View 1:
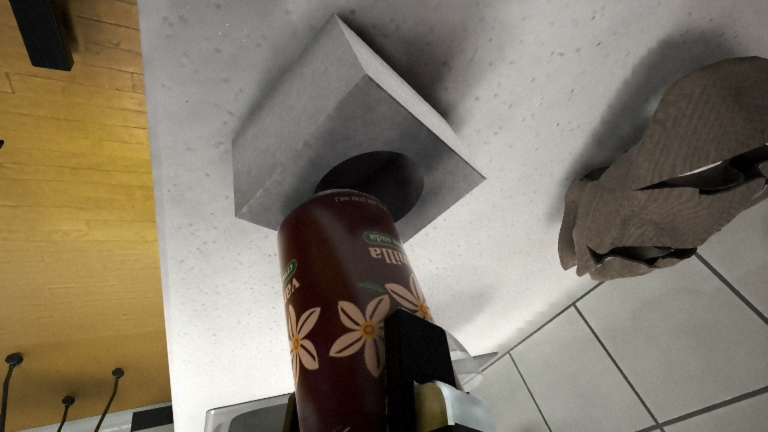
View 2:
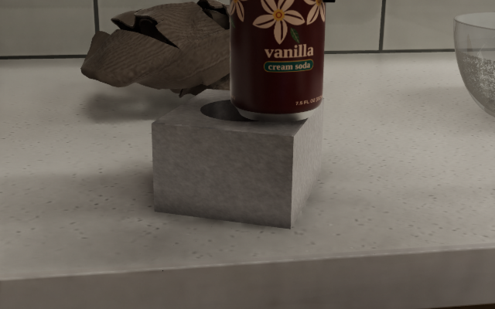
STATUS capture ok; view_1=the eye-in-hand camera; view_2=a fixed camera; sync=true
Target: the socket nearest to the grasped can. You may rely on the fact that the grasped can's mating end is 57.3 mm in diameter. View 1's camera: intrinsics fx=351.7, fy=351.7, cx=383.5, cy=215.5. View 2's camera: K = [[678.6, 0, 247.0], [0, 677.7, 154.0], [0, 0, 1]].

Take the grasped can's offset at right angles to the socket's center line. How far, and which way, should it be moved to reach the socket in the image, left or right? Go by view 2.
19 mm left
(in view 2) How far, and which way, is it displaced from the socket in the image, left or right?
19 mm right
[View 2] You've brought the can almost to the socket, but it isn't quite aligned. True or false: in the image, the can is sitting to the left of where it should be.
False
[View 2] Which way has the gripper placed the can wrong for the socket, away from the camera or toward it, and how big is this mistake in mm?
Toward the camera, 12 mm.
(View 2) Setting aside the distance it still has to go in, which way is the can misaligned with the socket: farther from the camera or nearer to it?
Nearer
